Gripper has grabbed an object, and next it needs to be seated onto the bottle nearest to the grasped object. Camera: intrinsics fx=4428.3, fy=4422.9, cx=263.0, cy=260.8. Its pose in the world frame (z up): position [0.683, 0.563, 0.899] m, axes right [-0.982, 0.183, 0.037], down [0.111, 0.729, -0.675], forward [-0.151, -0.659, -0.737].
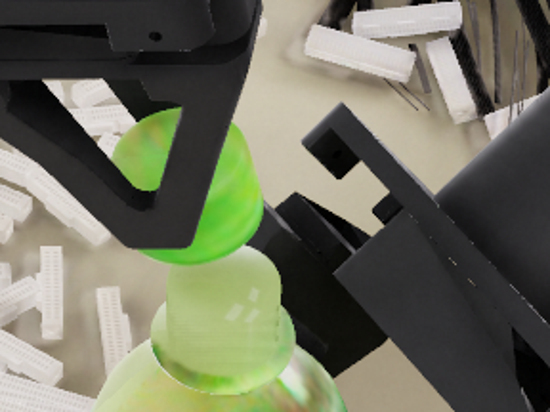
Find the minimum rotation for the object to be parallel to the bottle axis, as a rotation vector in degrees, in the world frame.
[-4, -11, 0]

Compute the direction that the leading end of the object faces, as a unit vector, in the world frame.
[-0.19, 0.07, -0.98]

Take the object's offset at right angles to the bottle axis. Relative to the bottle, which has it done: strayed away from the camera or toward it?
away

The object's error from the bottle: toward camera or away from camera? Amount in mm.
Away from camera, 12.4 mm.

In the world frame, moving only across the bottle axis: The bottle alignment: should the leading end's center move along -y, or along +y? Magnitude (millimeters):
+y, 13.5 mm

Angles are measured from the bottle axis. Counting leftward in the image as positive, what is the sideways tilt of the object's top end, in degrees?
11°

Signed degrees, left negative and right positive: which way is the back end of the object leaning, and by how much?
-11°

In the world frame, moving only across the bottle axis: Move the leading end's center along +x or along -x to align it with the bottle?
-x

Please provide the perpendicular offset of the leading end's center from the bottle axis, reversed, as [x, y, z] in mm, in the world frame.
[-4.1, 13.5, 0.0]

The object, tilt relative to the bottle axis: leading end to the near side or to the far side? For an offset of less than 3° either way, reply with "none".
none

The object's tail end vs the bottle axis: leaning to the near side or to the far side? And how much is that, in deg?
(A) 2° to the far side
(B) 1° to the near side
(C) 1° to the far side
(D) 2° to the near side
A

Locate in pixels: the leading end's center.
(194, 216)

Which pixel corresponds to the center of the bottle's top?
(223, 283)

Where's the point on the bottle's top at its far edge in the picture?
(225, 241)

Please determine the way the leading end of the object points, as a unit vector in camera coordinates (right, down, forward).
[0.16, 0.69, 0.70]

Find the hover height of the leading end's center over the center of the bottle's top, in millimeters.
7.2 mm

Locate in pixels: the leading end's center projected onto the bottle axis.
(224, 260)

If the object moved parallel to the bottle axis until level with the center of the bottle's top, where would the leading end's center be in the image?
(193, 239)
